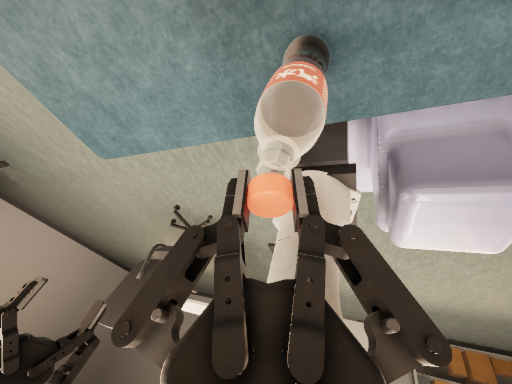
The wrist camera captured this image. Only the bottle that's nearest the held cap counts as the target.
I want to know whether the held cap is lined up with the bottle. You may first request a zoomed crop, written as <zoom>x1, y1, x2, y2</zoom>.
<zoom>220, 140, 320, 240</zoom>
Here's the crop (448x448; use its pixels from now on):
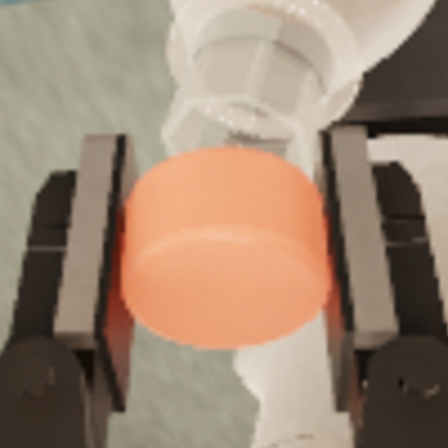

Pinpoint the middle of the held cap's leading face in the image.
(223, 207)

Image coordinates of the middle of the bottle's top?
(236, 152)

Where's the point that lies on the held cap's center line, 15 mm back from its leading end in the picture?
(225, 290)

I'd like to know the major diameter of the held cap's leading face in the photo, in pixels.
194 px

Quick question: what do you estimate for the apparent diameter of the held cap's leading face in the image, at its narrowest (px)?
122 px

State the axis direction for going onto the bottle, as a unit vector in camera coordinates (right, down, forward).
[0.26, -0.74, 0.62]

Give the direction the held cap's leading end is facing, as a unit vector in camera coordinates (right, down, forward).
[0.03, -0.79, 0.61]

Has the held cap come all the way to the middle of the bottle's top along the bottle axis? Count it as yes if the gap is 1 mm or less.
No

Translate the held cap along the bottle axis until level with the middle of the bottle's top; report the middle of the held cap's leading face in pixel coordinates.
(236, 168)

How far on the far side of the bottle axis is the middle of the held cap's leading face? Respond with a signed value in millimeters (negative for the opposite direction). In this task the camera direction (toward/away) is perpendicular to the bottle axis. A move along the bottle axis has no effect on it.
3.5

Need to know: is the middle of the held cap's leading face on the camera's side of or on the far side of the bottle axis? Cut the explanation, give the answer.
Far side

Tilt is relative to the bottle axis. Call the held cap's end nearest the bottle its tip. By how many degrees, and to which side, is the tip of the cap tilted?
13.9° to the left

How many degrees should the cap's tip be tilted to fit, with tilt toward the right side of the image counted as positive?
13.9°
